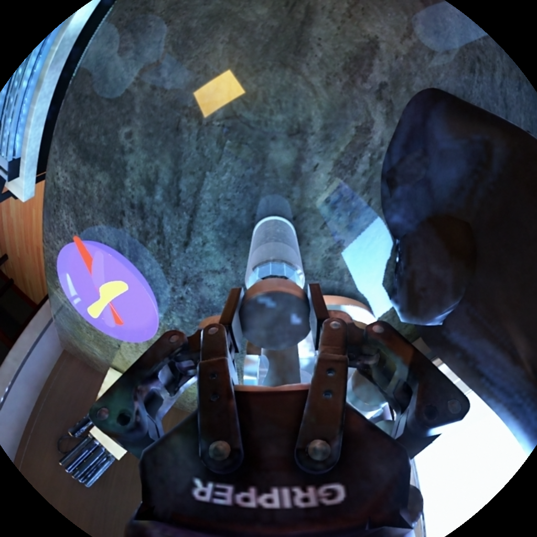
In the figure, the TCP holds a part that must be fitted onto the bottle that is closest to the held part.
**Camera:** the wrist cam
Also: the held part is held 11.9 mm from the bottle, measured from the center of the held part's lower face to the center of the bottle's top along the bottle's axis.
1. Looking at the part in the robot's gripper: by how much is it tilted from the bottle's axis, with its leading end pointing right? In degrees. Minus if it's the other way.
+1
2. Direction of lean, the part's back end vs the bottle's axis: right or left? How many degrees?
left, 1°
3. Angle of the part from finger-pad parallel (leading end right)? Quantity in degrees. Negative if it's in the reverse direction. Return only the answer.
0
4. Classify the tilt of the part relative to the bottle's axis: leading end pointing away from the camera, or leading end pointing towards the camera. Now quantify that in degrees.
away, 10°
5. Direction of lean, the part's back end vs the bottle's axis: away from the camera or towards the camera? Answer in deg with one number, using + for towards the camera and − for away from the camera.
+10
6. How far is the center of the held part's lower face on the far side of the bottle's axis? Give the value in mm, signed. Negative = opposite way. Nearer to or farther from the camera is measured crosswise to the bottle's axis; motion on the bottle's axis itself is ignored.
0
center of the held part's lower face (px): (275, 308)
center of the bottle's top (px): (274, 295)
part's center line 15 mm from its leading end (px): (275, 323)
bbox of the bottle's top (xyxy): [247, 272, 302, 314]
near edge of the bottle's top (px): (274, 272)
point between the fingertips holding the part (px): (275, 298)
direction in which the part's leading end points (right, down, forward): [0.04, -0.41, 0.91]
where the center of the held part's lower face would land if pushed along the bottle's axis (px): (275, 295)
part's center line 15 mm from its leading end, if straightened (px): (275, 327)
